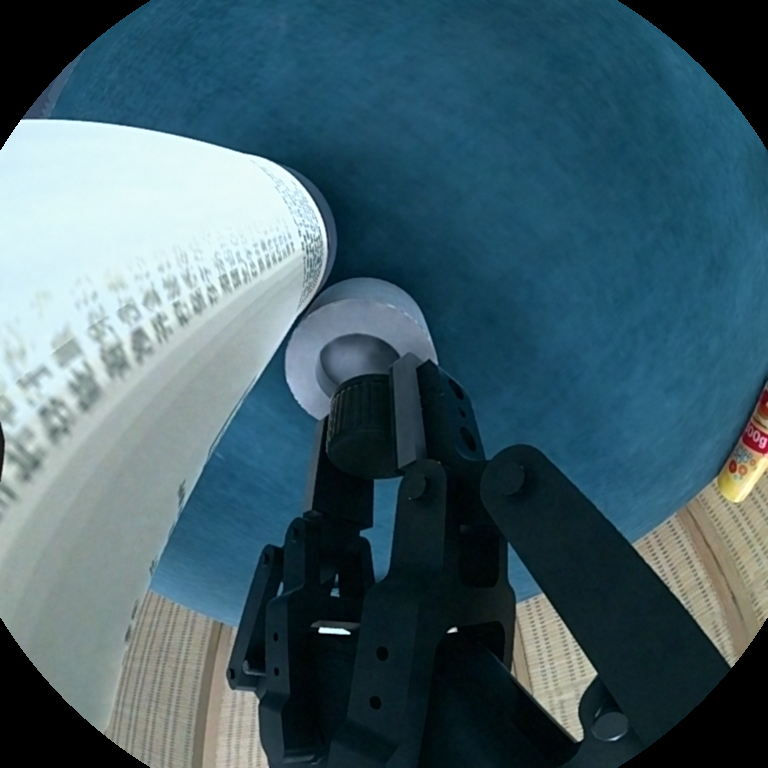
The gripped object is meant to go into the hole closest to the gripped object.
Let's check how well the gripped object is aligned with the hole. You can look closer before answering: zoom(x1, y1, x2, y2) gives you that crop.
zoom(290, 270, 510, 490)
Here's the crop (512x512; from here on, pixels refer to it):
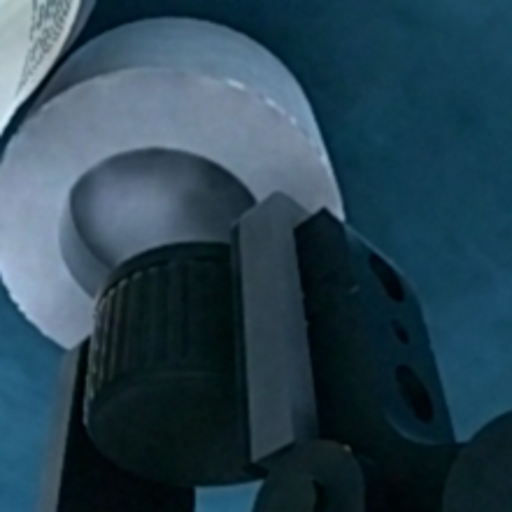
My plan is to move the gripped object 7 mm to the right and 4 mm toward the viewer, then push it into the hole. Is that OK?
Not yet. That move goes the wrong way. Swing the gripped object's back end 12° toward the viewer, pivoting on its leading end. Shift the gripped object 7 mm to the left and 4 mm toward the viewer. Then slide it straight in.
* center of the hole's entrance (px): [163, 243]
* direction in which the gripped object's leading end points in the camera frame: [-0.02, -0.70, 0.71]
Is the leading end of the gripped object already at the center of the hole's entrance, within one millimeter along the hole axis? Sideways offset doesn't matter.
no
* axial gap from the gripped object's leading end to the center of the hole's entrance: 13 mm
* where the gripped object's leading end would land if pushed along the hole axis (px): [204, 269]
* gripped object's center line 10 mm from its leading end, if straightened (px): [202, 364]
